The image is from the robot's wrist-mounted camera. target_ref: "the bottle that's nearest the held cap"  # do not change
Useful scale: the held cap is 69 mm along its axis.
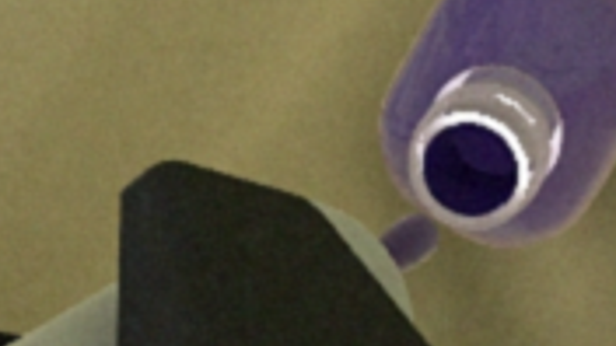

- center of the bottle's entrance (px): x=469, y=170
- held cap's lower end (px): x=422, y=232
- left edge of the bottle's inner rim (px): x=422, y=167
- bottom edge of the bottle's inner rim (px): x=469, y=216
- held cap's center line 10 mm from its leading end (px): x=382, y=260
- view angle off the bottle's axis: 22°
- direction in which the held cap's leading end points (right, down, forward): [0.29, -0.07, 0.96]
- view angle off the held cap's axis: 22°
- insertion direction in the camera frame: [0.20, -0.21, 0.96]
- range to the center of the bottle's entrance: 15.3 cm
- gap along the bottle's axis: 13.8 mm
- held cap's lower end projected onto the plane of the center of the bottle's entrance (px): x=456, y=181
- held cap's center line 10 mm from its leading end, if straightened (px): x=393, y=276
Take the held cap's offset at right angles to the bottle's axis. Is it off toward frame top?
No
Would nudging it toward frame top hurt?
No
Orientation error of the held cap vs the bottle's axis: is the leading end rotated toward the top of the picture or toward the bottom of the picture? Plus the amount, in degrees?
down, 7°
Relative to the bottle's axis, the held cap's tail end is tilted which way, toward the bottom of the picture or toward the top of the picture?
up
